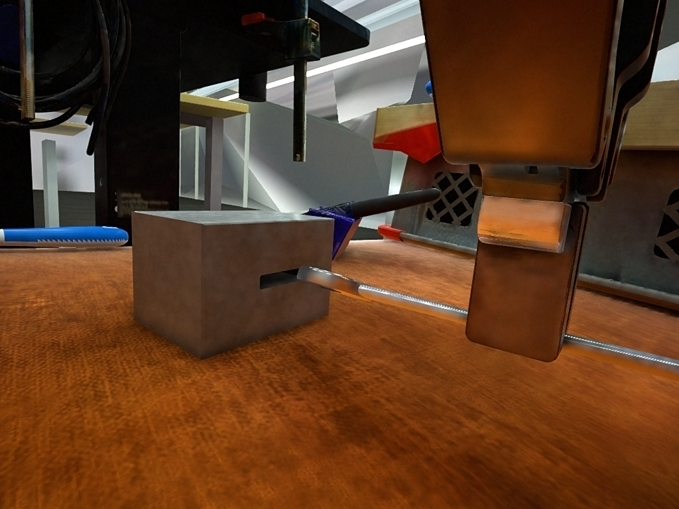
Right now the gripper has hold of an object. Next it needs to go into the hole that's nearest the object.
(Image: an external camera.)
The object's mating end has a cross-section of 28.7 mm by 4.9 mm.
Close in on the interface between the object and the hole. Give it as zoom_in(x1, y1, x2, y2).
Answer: zoom_in(200, 179, 530, 509)
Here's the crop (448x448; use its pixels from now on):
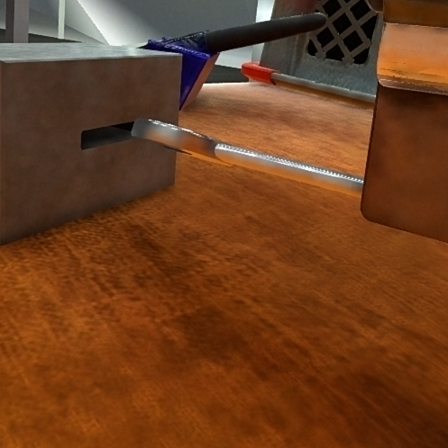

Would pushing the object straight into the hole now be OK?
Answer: Not yet. Twist the object 22 degrees counterclockwise, as seen from its tail end. Shift the object 2 mm down in the image and 3 mm farther from the camera. Then guide it straight in.

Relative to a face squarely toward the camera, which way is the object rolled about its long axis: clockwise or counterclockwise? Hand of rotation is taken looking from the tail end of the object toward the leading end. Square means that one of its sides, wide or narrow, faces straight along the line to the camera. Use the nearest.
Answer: clockwise

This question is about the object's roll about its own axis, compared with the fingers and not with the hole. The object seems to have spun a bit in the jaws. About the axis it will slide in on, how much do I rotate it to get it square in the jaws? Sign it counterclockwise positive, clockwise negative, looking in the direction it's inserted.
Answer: 21°
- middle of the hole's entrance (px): (117, 133)
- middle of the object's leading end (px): (147, 133)
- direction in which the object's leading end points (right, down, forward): [-0.79, -0.16, 0.59]
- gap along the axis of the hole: 14 mm
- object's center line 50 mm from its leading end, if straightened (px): (312, 173)
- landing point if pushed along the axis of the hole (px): (112, 124)
